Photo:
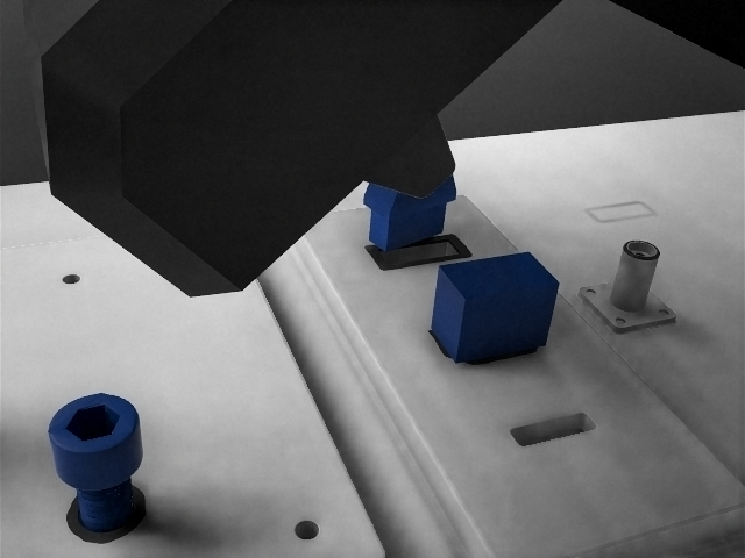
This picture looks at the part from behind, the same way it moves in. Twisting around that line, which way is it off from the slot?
Counterclockwise.

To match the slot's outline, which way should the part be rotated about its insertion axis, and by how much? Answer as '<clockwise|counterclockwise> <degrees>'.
clockwise 17

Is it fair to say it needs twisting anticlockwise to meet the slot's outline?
No

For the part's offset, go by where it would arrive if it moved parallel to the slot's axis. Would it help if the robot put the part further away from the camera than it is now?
No

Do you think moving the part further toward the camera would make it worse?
No

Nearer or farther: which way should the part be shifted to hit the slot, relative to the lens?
Nearer

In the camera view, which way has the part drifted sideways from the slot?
To the left

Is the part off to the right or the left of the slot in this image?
The left
